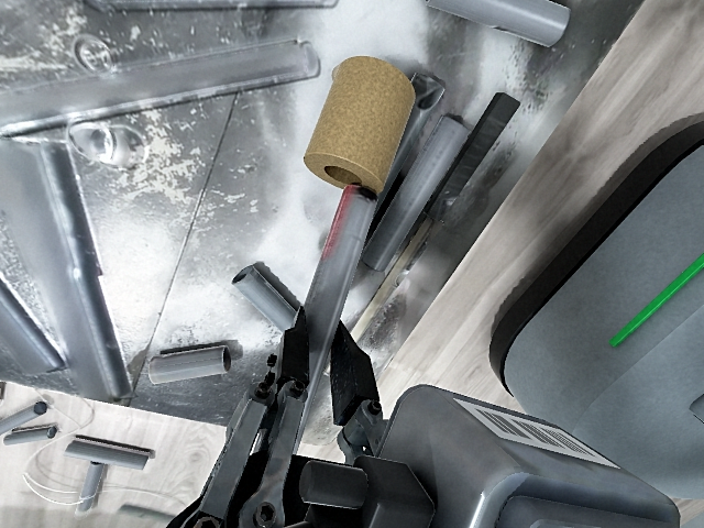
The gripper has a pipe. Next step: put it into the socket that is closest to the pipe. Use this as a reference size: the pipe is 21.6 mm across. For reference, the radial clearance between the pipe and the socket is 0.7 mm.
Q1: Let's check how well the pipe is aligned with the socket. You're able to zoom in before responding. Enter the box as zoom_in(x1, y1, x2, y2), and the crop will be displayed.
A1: zoom_in(260, 130, 430, 300)
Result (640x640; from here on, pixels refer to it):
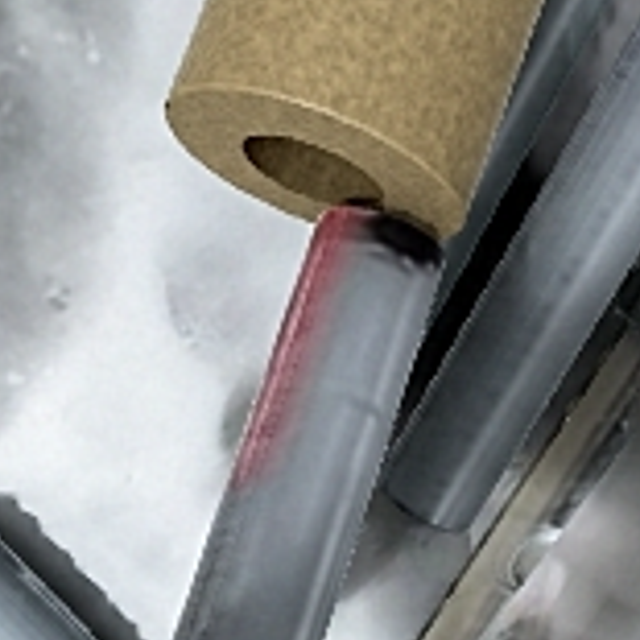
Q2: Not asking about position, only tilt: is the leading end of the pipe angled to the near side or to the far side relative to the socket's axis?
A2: Far side
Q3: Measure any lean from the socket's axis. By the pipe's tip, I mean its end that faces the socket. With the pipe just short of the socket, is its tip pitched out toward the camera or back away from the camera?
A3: Back away from the camera
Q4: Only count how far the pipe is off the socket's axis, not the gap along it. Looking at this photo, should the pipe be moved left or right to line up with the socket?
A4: It should be moved left.
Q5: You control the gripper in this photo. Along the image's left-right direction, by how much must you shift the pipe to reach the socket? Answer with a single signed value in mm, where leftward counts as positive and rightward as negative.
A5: +13.6 mm
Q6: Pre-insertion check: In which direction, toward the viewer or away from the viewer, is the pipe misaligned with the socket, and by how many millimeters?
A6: Away from the viewer, 9.0 mm
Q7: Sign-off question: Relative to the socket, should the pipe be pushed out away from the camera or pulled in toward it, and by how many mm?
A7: In toward the camera, 9.0 mm
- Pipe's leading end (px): (381, 242)
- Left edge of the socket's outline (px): (241, 145)
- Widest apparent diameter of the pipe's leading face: 135 px
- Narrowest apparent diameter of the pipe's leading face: 54 px
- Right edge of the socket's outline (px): (384, 201)
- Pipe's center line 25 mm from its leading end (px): (333, 385)
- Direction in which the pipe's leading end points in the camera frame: [0.30, -0.93, 0.19]
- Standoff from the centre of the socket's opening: 3.4 mm
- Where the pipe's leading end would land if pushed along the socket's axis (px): (388, 223)
